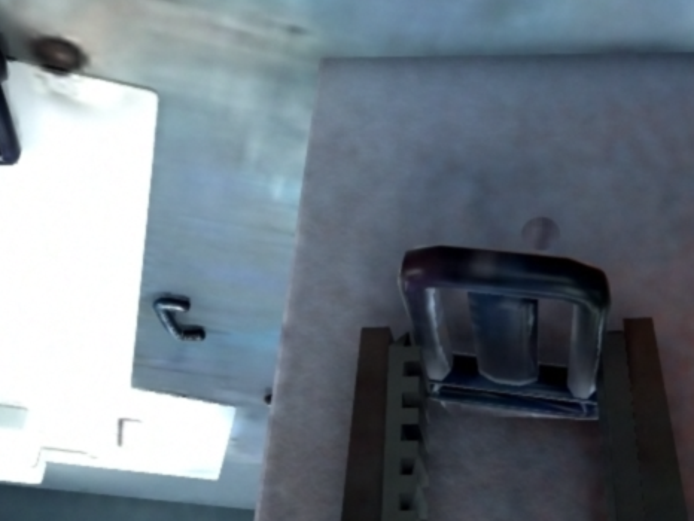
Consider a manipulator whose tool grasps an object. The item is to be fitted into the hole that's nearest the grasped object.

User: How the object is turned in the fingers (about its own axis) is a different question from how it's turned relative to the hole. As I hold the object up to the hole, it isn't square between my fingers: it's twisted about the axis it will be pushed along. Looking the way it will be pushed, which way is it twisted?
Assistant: Clockwise
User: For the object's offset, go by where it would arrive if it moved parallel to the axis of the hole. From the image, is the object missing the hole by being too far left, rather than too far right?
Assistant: Yes
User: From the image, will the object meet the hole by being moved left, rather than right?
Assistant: No
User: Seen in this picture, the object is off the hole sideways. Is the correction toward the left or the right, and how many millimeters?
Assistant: Toward the right, 4.8 mm
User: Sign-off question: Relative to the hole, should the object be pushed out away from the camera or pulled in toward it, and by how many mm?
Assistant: Out away from the camera, 2.0 mm
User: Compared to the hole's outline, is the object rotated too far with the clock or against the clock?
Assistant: with
